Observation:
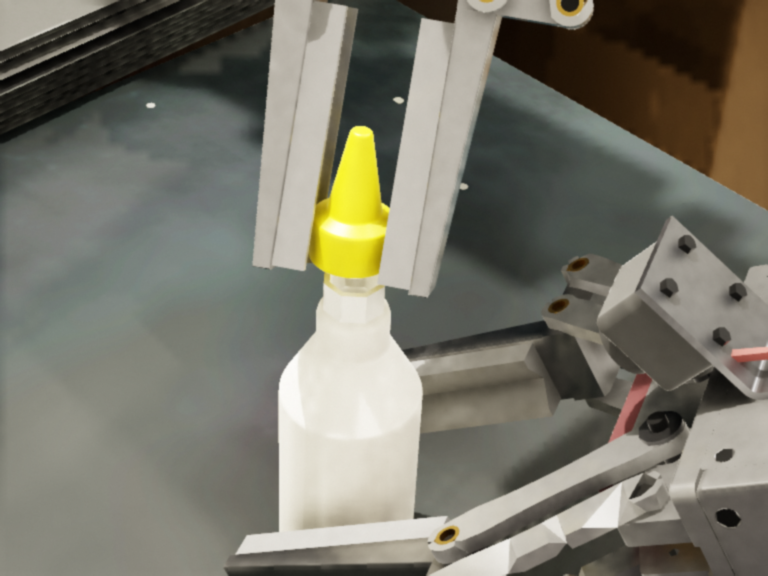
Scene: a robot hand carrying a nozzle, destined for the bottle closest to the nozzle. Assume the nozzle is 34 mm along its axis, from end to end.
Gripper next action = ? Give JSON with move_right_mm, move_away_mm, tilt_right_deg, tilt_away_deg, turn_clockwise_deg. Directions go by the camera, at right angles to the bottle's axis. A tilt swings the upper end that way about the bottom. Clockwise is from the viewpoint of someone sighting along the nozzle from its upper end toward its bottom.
{"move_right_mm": 1.3, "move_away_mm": -2.8, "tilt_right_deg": -3, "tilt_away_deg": -7, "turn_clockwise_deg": 0}
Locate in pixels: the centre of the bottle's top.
(355, 276)
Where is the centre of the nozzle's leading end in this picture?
(350, 256)
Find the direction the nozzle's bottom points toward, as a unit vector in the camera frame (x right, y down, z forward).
[-0.09, 0.83, 0.55]
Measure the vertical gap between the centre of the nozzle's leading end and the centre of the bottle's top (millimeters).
4 mm
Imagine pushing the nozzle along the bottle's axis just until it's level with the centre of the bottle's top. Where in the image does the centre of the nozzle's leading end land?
(349, 268)
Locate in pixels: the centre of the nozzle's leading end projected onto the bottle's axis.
(355, 264)
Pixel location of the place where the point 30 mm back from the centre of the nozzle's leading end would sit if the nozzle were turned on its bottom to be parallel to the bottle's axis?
(353, 153)
